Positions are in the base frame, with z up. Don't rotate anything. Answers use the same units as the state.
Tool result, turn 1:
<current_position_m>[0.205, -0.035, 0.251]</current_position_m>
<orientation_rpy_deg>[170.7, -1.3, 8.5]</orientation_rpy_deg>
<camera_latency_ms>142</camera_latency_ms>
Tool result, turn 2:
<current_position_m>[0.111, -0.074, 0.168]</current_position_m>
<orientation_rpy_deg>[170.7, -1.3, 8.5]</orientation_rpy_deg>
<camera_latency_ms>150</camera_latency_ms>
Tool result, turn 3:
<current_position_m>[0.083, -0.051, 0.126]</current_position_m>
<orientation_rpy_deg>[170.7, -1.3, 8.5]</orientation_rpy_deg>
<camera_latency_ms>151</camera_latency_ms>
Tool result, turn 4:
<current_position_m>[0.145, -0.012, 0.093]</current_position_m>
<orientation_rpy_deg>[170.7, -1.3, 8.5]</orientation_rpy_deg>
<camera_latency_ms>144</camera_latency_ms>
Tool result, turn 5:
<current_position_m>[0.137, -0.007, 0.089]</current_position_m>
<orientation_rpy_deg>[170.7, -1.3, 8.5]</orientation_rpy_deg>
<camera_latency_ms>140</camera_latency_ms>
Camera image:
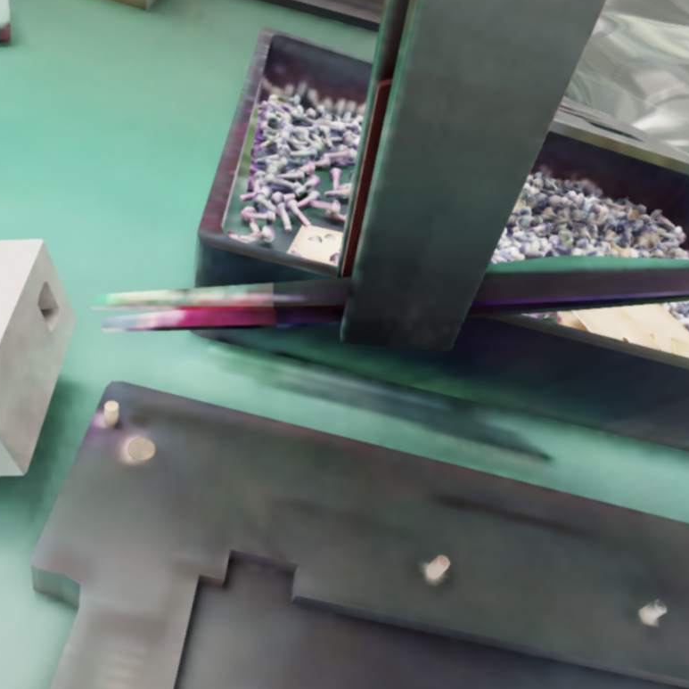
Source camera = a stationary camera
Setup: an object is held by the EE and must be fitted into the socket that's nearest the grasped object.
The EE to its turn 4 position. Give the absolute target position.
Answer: [0.145, -0.012, 0.093]
